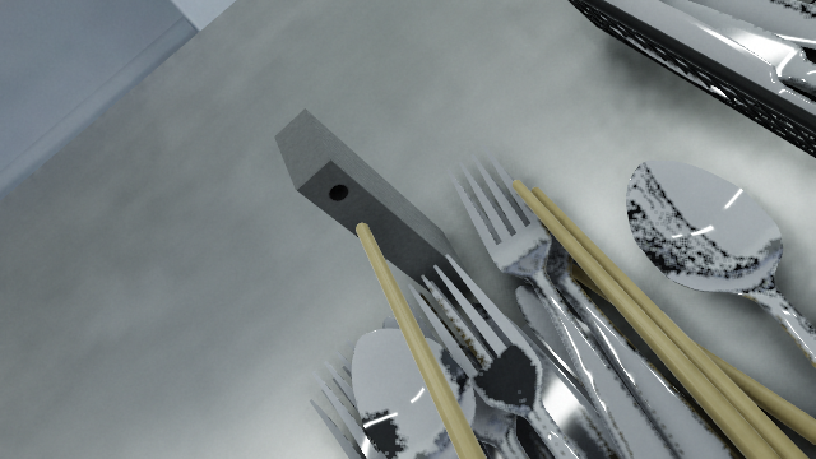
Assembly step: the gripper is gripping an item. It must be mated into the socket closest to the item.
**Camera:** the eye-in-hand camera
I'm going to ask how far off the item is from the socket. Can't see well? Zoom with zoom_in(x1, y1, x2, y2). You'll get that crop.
zoom_in(290, 150, 440, 300)
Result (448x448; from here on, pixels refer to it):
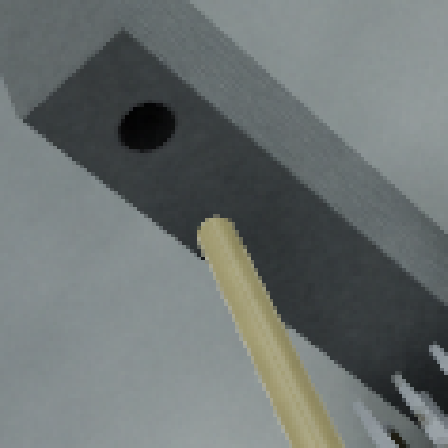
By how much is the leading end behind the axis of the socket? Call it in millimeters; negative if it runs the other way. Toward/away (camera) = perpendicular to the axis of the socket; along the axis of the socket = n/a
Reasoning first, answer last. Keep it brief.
Leading end at [212, 226], socket at [147, 127]
Gap along the axis ≈ 12.2 mm
Pushed straight in, it lands at [179, 157]
Its miss has a component of 41.0 px away from the viewer
Scale that way ≈ 7.29 px/mm
Offset = 41.0 / 7.29 = 5.6 mm
Final answer: 5.6
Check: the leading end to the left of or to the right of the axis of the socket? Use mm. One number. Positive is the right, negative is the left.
1.7
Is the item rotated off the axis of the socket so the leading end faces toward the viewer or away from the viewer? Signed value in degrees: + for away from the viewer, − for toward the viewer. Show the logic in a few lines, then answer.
Leading end at [212, 226]
20 mm back along its center line: [278, 365]
If it were straight, that would be at [272, 351]
The difference has a component of 15.9 px away from the viewer
At about 7.2 px/mm, that's 15.9 / 7.2 = 2.2 mm
Its tail end leans asin(2.2 / 20) = 6° that way, so its leading end points toward the viewer
Final answer: -6
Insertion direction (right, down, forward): [-0.34, -0.61, 0.72]
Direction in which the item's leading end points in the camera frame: [-0.37, -0.68, 0.64]
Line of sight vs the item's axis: 48 degrees
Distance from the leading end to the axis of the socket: 5.9 mm
